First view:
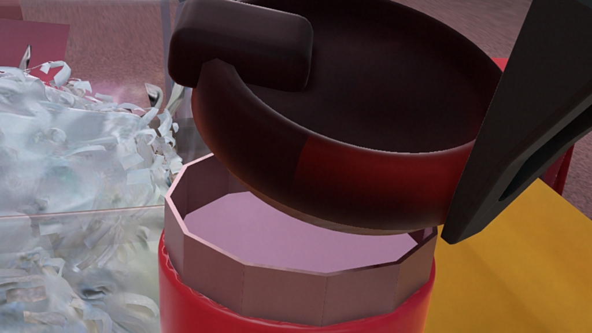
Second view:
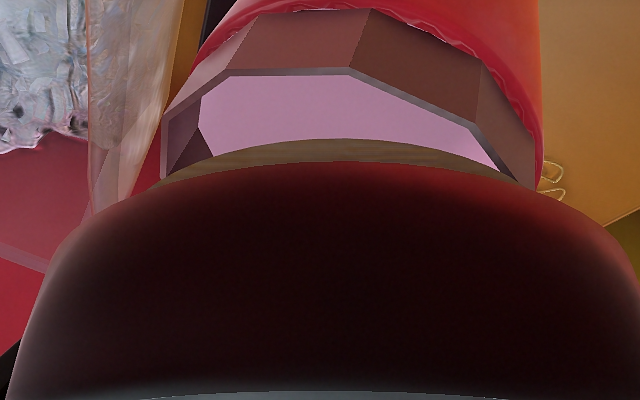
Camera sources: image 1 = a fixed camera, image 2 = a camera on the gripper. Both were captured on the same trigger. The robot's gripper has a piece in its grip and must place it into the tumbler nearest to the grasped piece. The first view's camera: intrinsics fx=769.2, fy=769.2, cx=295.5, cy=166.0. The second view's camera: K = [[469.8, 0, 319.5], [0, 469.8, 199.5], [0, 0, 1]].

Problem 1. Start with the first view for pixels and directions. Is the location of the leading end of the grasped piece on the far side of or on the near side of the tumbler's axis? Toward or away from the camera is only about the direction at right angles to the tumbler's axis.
far side

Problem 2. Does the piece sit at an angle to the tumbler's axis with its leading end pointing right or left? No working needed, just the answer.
left

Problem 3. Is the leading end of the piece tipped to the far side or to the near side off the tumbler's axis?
far side

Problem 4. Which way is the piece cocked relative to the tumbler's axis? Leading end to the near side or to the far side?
far side
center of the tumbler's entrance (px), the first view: (303, 198)
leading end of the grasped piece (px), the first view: (341, 143)
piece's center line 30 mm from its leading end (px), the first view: (369, 51)
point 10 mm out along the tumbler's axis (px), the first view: (306, 167)
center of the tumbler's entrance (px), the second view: (332, 219)
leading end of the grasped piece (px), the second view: (334, 278)
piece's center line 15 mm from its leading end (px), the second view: (333, 367)
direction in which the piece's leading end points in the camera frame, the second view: [0.02, -0.83, 0.56]
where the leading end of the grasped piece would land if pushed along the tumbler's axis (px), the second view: (355, 201)
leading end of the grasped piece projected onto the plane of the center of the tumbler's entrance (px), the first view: (334, 198)

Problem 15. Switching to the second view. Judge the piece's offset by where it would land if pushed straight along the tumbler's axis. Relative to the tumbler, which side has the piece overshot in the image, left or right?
Right
